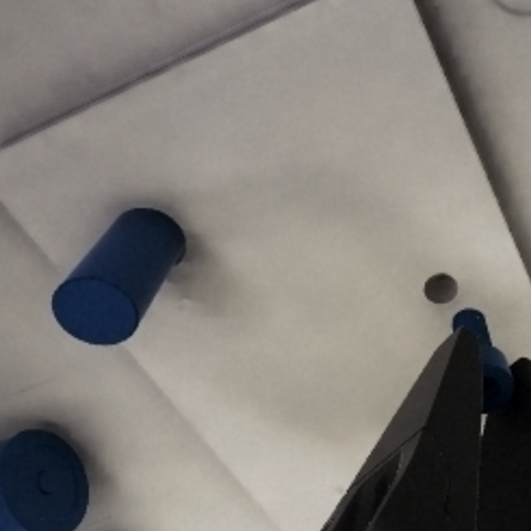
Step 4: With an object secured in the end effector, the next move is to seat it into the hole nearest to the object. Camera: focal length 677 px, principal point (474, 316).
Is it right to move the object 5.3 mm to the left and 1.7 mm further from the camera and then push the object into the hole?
Yes. It's already straight, so go ahead.
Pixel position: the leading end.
(468, 321)
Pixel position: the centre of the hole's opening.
(441, 289)
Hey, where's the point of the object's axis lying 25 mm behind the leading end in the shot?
(481, 381)
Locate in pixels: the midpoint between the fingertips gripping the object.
(481, 355)
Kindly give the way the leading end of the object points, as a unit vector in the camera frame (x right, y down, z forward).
[-0.12, -0.49, 0.86]
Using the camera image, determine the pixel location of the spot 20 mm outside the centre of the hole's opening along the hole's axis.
(447, 328)
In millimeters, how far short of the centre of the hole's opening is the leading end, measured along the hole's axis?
21.4 mm
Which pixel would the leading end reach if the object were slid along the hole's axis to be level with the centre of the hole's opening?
(459, 280)
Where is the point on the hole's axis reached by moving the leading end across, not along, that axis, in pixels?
(447, 331)
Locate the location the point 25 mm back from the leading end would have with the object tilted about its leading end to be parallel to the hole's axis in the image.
(481, 384)
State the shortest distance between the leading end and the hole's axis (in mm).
5.6 mm
